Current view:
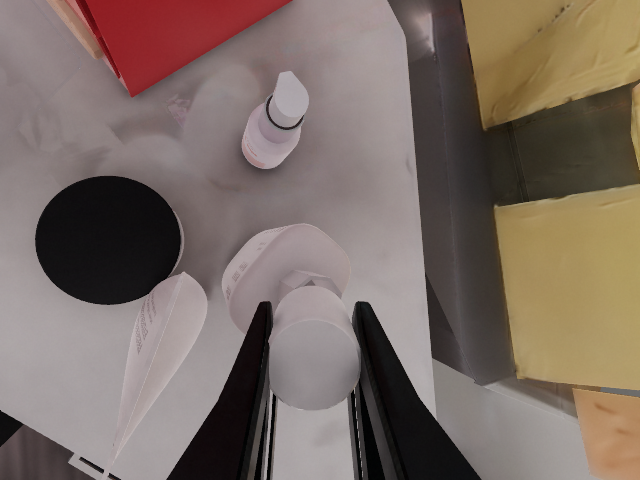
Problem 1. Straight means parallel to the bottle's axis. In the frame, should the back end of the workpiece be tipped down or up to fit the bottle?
up

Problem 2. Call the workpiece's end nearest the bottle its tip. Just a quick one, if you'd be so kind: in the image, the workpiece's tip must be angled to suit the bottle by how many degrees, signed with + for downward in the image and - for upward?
+4°

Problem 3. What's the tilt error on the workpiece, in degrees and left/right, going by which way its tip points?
15° right

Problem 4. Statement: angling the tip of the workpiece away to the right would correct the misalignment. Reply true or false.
false

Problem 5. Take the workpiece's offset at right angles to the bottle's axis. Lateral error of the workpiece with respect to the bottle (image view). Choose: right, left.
Left

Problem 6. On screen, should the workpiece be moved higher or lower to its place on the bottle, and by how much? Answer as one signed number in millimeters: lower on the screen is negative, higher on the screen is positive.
+5 mm

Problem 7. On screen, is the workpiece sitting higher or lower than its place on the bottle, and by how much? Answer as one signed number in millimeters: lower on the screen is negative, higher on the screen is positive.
-5 mm

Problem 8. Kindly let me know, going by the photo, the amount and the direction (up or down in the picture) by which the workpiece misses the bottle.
Down, 5 mm
